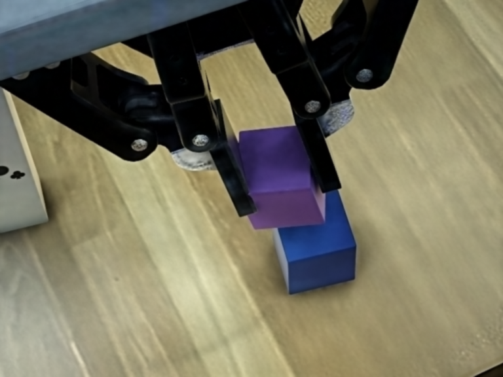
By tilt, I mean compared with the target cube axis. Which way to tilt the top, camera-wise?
Away from the camera.
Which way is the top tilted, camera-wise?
Toward the camera.
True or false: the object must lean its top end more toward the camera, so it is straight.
False
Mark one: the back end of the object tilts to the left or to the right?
left
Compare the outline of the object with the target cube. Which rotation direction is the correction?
Counterclockwise
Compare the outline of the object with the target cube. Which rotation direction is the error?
Clockwise
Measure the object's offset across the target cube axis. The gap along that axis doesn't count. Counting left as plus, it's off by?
8.0 mm
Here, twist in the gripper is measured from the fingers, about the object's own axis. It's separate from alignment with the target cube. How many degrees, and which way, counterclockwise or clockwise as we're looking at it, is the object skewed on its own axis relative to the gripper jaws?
13 degrees clockwise
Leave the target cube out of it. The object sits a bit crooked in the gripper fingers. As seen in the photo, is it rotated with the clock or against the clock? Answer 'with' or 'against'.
with
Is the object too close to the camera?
No.
